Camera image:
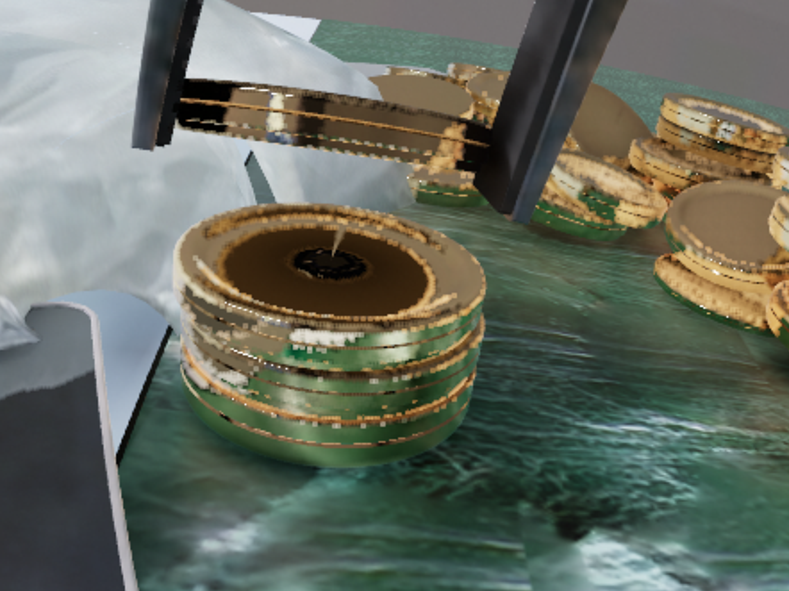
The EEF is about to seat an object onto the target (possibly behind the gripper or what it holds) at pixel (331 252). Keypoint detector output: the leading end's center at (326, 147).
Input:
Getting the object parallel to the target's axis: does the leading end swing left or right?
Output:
right
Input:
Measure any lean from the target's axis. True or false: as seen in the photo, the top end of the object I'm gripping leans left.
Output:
False
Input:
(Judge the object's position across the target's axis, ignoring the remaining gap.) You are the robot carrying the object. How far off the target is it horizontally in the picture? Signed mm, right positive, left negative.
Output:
-4.0 mm
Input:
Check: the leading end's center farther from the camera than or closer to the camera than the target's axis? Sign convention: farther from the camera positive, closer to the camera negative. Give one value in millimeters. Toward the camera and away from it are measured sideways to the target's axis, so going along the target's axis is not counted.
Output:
6.2
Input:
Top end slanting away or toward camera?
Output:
away
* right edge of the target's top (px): (485, 269)
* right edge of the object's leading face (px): (477, 172)
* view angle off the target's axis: 68°
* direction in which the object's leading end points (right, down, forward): [-0.18, 0.95, 0.24]
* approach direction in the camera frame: [-0.19, 0.87, 0.46]
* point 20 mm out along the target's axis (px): (341, 170)
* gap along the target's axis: 23.3 mm
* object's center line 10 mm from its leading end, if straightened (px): (332, 105)
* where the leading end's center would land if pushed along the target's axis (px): (315, 241)
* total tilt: 14°
